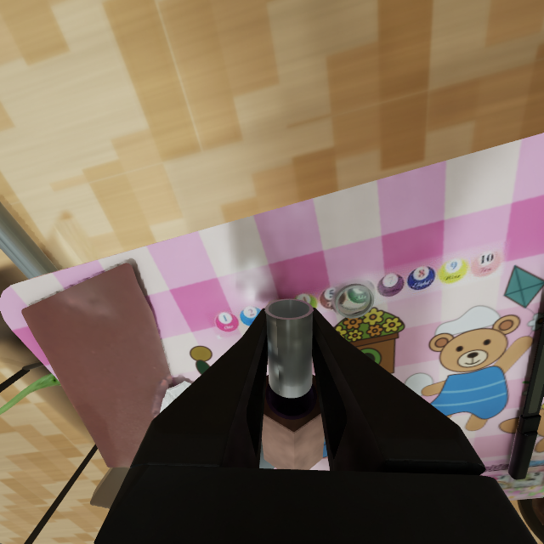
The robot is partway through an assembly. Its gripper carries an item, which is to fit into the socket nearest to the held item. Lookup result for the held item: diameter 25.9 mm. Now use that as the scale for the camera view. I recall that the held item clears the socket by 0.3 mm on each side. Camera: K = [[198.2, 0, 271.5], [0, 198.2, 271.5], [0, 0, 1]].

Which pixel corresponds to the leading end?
(290, 379)

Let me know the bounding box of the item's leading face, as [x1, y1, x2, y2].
[269, 364, 312, 398]

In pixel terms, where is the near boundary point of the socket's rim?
(291, 415)

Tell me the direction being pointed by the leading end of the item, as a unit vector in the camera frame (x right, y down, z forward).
[0.04, 0.97, 0.26]

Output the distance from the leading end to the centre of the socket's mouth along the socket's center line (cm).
0.7 cm

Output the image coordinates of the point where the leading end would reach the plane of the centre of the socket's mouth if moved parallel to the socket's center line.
(290, 387)

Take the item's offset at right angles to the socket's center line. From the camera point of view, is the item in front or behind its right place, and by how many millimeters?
Behind, 3 mm

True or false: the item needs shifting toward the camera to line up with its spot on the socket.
True

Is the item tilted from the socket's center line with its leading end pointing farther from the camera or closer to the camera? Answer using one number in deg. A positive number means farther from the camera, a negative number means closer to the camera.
-7
